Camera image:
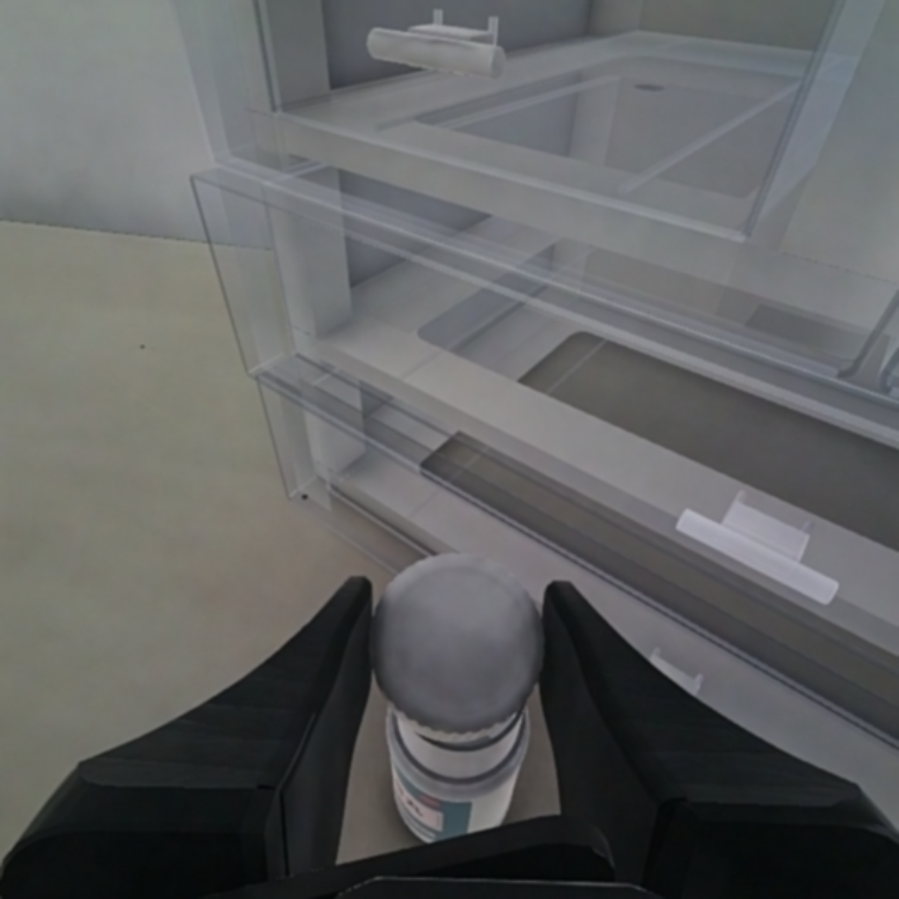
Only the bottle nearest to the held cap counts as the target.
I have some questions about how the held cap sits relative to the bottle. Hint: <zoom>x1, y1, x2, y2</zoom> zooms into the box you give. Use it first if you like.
<zoom>360, 560, 630, 830</zoom>
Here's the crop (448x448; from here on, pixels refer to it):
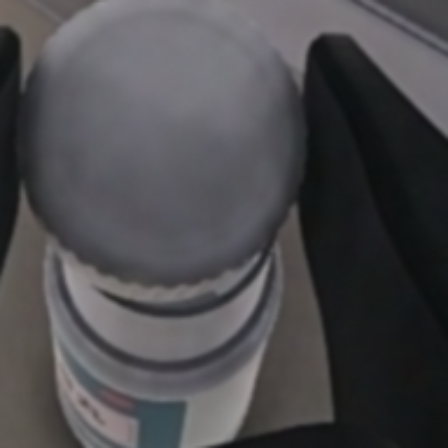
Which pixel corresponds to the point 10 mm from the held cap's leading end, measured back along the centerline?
[159, 139]
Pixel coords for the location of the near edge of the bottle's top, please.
[160, 318]
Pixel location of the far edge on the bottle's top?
[176, 101]
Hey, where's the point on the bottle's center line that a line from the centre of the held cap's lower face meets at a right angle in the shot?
[171, 176]
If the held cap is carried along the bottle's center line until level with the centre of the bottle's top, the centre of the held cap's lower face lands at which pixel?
[154, 181]
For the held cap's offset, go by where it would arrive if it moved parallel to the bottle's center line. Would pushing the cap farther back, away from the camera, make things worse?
Yes
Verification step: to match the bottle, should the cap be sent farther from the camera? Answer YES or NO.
NO
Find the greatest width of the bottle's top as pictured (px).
222
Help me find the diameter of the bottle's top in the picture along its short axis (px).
214
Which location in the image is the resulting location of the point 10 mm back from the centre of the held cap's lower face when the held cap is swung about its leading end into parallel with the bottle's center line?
[158, 119]
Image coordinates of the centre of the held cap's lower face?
[155, 157]
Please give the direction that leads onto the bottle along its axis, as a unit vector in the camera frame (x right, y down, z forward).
[-0.03, 0.73, 0.68]
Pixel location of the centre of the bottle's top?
[169, 200]
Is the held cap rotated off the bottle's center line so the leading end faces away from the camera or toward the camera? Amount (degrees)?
15° away
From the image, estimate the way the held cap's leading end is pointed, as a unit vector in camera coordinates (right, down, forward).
[-0.04, 0.53, 0.85]
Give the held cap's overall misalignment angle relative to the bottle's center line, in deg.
15
